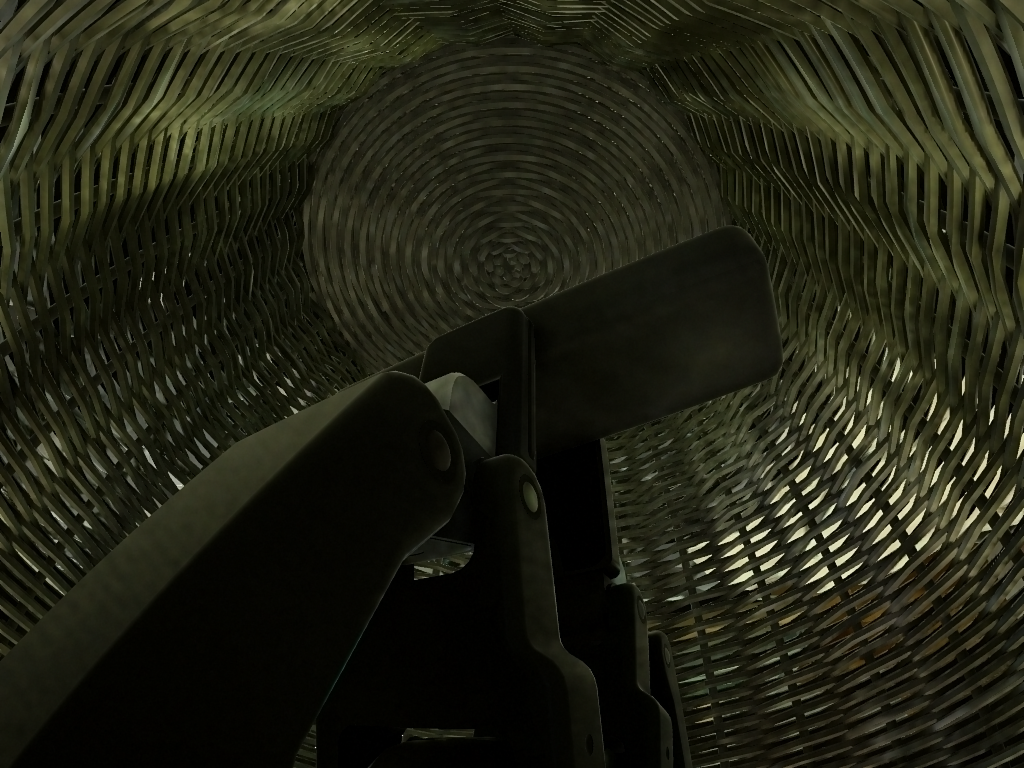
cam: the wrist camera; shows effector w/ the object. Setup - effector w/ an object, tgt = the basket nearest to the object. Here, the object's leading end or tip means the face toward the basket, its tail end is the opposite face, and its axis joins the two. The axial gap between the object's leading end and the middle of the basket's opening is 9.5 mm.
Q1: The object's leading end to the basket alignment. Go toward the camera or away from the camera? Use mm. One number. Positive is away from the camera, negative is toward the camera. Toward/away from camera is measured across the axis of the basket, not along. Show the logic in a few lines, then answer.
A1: Leading end at (543,358), basket at (486,400)
Gap along the axis ≈ 9.5 mm
Pushed straight in, it lands at (542,335)
Its miss has a component of 68.4 px toward the camera
Scale that way ≈ 3.01 px/mm
Offset = 68.4 / 3.01 = 22.7 mm
=> 22.7

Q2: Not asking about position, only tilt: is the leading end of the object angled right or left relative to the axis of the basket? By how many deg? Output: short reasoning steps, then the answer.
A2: Leading end at (543,358)
10 mm back along its center line: (545,390)
If it were straight, that would be at (544,386)
The difference has a component of 2.2 px right
At about 4.61 px/mm, that's 2.2 / 4.61 = 0.5 mm
Its tail end leans asin(0.5 / 10) = 3° that way, so its leading end points left
=> left, 3°

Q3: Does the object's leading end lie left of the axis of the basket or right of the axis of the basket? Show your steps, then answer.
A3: Leading end at (543,358), basket at (486,400)
Gap along the axis ≈ 9.5 mm
Pushed straight in, it lands at (542,335)
Its miss has a component of 52.9 px right
Scale that way ≈ 3.86 px/mm
Offset = 52.9 / 3.86 = 13.7 mm
=> right

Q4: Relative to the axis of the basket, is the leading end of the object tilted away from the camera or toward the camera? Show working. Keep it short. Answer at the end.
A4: Leading end at (543,358)
10 mm back along its center line: (545,390)
If it were straight, that would be at (544,386)
The difference has a component of 3.8 px away from the camera
At about 3.51 px/mm, that's 3.8 / 3.51 = 1.1 mm
Its tail end leans asin(1.1 / 10) = 6° that way, so its leading end points toward the camera
=> toward

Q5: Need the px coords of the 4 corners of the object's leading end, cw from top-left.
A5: (335,388), (734,216), (761,330), (412,455)

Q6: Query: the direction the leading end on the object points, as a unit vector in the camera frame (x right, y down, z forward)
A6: [-0.01, -0.73, 0.69]

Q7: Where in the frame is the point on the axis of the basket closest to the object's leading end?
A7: (483,425)
